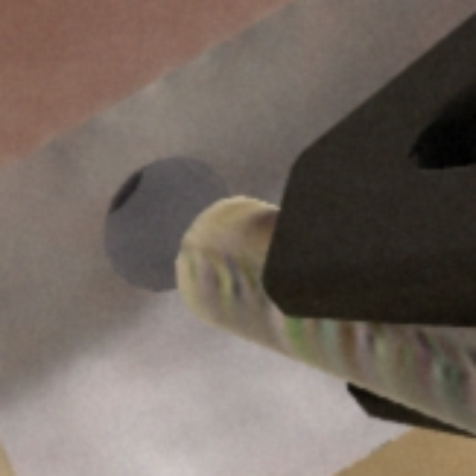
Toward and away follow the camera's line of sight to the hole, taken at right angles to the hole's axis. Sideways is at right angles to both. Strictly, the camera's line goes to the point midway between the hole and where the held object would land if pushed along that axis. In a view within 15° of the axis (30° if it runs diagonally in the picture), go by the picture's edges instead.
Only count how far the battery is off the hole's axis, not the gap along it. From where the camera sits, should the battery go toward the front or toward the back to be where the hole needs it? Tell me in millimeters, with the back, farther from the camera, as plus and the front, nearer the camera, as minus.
+3.5 mm
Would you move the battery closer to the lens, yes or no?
No
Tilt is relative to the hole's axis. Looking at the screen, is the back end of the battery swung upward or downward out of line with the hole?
upward
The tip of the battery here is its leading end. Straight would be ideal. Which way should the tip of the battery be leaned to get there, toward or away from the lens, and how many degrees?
Away from the lens, 2.7°
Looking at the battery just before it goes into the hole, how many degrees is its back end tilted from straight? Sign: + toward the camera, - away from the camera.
-2.7°
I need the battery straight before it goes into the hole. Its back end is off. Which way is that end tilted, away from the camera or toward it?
Away from the camera.
